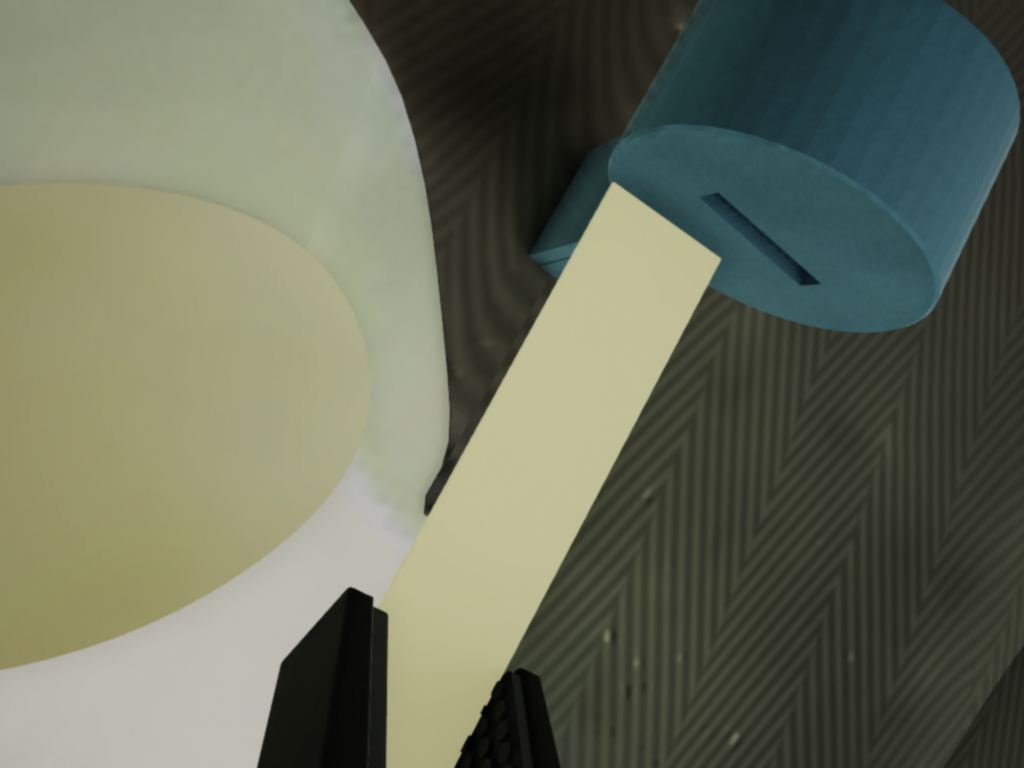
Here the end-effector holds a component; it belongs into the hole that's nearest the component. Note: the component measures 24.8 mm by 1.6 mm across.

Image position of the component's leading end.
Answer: (667, 221)
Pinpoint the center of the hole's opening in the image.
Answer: (761, 241)
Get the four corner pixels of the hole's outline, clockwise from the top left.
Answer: (698, 196), (718, 192), (821, 284), (800, 285)
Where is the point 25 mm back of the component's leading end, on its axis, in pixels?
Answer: (602, 342)
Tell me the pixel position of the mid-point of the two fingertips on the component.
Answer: (413, 683)
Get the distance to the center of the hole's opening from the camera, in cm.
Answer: 17.8 cm
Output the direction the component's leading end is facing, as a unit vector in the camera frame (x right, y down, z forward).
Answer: [0.48, -0.87, 0.13]
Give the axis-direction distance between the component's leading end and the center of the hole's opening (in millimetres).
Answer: 7.8
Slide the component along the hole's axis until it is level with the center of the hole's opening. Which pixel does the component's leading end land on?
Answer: (687, 185)
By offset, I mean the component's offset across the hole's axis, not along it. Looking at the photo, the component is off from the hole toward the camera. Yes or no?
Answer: Yes
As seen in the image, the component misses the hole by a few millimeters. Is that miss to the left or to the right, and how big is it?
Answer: To the left, 16.5 mm
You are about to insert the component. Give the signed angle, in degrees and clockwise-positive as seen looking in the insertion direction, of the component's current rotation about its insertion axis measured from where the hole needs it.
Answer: -6°
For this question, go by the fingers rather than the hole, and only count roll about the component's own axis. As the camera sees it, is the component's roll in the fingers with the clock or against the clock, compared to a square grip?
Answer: against the clock
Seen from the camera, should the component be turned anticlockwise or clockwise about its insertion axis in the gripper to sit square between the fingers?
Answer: Clockwise
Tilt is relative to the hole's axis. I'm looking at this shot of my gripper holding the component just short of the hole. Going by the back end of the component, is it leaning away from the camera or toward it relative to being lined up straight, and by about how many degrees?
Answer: Away from the camera, 3°
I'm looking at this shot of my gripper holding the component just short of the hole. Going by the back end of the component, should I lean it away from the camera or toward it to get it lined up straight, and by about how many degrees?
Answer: Toward the camera, 3°
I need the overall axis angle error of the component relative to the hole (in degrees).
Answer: 3
